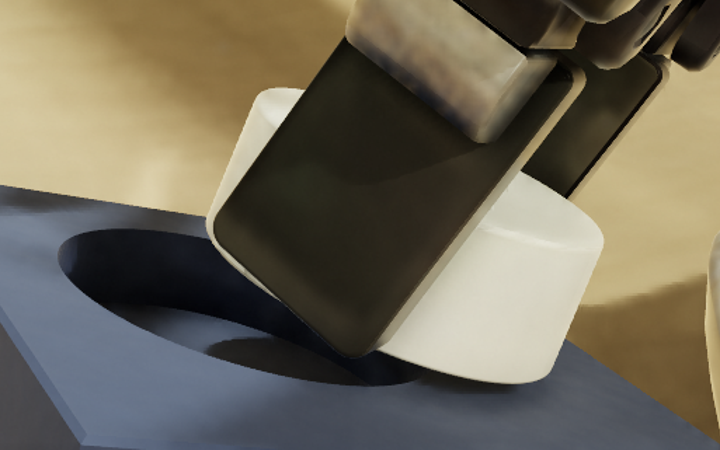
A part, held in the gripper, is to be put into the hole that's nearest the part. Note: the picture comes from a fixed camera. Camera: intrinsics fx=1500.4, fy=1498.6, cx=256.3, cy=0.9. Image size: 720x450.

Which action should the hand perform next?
Swing the part's back end 6° left, pivoting on its leading end. Move the part 14.3 mm left and 5.7 mm to the near side. Then slide it straight in.
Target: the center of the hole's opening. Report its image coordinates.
[246, 300]
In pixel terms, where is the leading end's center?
[377, 288]
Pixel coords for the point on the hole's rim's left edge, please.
[63, 242]
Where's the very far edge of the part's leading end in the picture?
[384, 242]
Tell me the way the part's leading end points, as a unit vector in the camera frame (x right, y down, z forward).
[-0.36, 0.92, 0.13]
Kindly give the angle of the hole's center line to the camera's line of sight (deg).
74°
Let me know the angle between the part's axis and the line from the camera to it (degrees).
74°
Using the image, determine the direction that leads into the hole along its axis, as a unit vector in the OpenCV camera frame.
[-0.27, 0.96, 0.10]
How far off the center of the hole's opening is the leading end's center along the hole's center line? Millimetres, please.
4.4 mm
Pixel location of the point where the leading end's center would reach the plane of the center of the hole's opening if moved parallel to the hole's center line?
[366, 323]
